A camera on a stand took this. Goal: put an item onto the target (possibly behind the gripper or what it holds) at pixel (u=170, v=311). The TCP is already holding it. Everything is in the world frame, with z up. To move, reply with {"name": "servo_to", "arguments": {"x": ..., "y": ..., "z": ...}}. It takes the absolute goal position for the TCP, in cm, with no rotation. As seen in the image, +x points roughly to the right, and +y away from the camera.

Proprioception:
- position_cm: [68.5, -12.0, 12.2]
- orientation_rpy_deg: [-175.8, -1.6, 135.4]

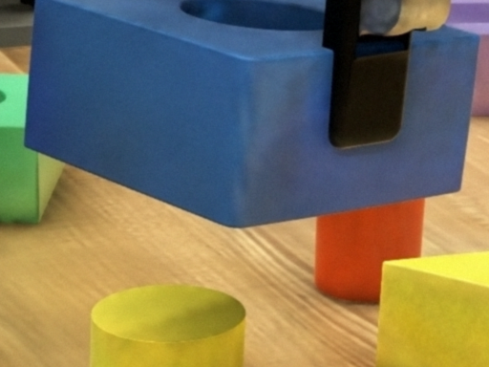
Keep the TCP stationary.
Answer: {"name": "servo_to", "arguments": {"x": 68.5, "y": -12.0, "z": 12.2}}
